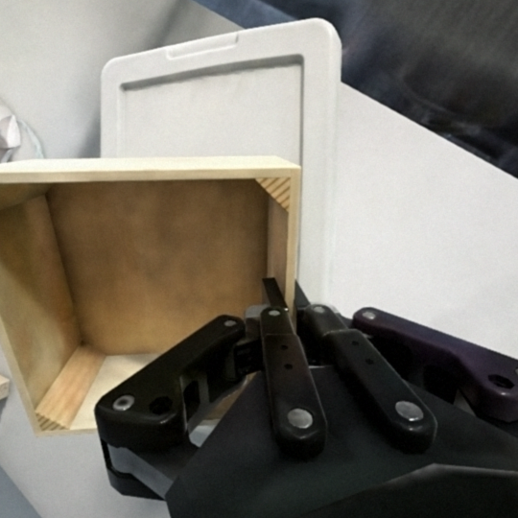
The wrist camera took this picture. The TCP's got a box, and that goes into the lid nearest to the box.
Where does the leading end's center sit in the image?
(169, 268)
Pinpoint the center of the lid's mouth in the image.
(198, 259)
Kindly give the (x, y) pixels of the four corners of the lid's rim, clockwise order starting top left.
(117, 83), (310, 53), (288, 455), (116, 408)
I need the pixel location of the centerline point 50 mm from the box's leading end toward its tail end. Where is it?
(152, 310)
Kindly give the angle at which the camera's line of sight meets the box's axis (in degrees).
25°
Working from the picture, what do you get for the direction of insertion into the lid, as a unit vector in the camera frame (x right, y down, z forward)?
[0.34, -0.07, 0.94]
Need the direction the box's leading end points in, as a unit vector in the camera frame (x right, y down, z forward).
[-0.07, -0.39, 0.92]
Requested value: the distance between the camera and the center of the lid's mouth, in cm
25.4 cm
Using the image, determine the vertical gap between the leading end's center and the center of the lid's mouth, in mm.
55.3 mm
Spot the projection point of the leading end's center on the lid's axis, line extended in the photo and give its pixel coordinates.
(156, 263)
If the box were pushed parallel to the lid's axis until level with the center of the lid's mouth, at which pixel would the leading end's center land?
(208, 263)
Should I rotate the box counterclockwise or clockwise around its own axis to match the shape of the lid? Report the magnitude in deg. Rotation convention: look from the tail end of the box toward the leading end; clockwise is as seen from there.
0°
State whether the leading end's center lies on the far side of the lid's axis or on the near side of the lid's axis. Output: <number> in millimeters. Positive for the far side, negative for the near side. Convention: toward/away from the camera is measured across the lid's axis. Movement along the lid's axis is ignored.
-8.7
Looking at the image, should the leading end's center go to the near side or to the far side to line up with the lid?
Far side
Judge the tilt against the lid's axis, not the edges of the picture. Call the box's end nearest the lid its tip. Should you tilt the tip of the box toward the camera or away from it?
toward
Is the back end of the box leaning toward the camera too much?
Yes
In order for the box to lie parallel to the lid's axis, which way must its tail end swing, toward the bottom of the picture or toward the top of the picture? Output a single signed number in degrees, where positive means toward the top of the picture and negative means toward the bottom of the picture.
21
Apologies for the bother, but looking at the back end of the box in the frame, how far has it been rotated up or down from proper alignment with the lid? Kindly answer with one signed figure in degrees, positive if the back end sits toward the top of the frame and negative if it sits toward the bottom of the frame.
-21°
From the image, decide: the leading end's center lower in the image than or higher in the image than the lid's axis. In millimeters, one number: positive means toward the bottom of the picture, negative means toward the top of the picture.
4.5
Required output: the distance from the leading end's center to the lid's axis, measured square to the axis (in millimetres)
9.8 mm
